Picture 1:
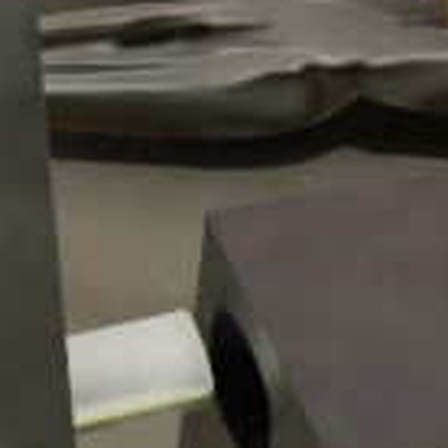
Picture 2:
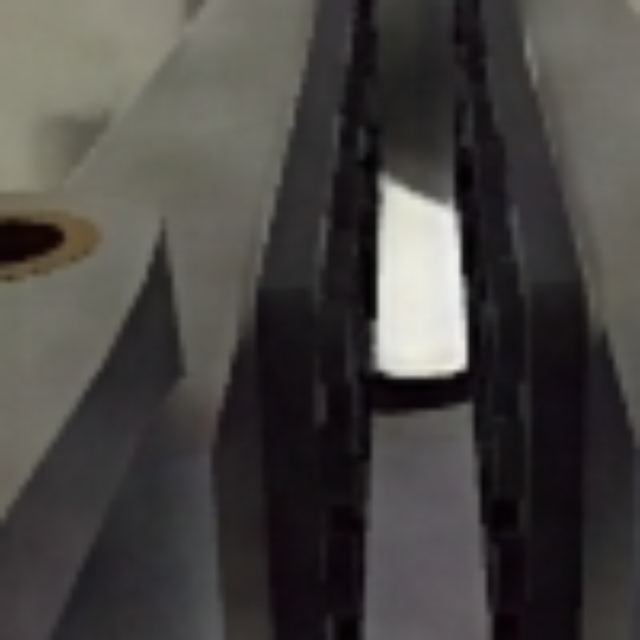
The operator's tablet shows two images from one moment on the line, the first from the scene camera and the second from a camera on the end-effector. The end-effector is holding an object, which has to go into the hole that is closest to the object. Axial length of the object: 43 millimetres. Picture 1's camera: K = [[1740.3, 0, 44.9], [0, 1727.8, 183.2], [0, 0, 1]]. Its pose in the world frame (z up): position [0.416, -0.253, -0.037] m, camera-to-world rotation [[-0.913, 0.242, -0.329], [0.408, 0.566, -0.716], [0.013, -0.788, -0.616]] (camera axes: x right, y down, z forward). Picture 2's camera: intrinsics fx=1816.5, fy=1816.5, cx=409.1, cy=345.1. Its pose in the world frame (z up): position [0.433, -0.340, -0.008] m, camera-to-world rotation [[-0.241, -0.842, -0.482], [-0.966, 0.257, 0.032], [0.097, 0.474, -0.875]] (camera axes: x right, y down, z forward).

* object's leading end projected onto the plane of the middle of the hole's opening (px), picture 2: x=426, y=400
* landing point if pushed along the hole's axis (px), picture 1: x=242, y=348
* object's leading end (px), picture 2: x=423, y=363
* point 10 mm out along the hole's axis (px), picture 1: x=117, y=412
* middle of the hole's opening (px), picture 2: x=418, y=374
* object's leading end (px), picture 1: x=201, y=355
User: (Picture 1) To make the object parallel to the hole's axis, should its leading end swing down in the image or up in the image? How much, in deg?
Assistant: 3 degrees down
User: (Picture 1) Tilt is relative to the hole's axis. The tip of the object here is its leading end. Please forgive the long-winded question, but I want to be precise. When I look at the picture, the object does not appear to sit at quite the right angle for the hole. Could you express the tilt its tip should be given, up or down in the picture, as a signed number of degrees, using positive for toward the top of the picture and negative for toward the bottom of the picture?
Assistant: -3°
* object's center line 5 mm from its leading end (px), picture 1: x=138, y=370
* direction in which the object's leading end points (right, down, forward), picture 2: [0.04, 0.94, 0.34]
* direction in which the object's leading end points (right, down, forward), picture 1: [0.97, -0.22, 0.07]
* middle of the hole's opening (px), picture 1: x=239, y=389
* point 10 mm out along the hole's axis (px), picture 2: x=407, y=262
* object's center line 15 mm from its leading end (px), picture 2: x=416, y=174
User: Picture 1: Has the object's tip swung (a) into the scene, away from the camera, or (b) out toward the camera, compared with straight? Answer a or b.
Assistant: b
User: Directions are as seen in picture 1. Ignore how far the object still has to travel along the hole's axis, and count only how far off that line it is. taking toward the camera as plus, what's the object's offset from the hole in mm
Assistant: +3 mm
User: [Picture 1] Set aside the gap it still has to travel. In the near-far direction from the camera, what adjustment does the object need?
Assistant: Move it farther from the camera.
